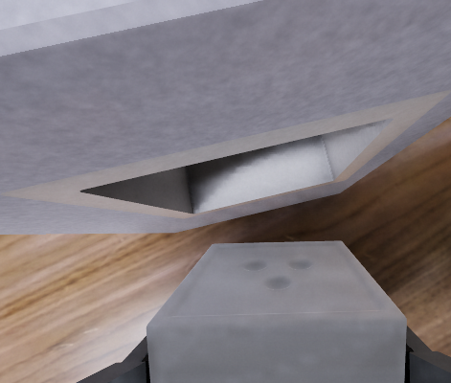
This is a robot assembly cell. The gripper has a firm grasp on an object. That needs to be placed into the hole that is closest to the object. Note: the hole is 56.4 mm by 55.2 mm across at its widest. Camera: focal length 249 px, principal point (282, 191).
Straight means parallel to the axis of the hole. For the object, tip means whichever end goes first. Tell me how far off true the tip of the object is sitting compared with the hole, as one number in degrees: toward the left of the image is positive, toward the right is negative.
-11°

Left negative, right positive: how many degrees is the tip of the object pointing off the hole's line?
11°

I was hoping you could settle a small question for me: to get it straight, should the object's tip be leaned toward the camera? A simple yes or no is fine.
No

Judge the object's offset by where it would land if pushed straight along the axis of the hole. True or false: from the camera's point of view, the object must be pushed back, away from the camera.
False

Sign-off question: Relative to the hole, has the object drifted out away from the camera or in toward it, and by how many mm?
Out away from the camera, 7.7 mm
